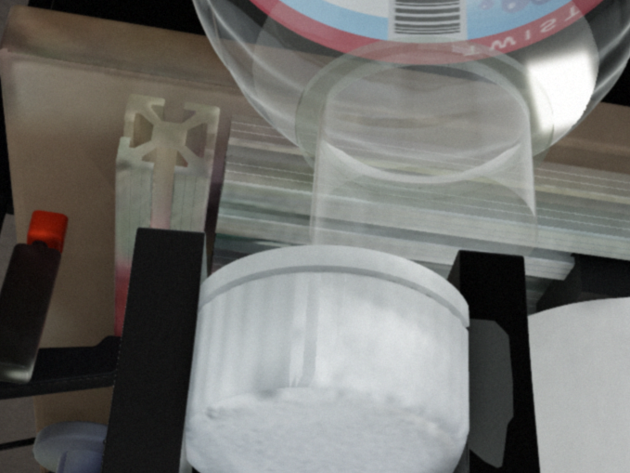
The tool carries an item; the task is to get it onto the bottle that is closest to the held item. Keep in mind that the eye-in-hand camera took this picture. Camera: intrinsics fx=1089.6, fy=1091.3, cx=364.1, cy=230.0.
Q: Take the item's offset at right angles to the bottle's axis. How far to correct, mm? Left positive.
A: -9.1 mm

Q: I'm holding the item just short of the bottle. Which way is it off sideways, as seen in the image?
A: Left.

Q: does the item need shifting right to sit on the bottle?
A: yes
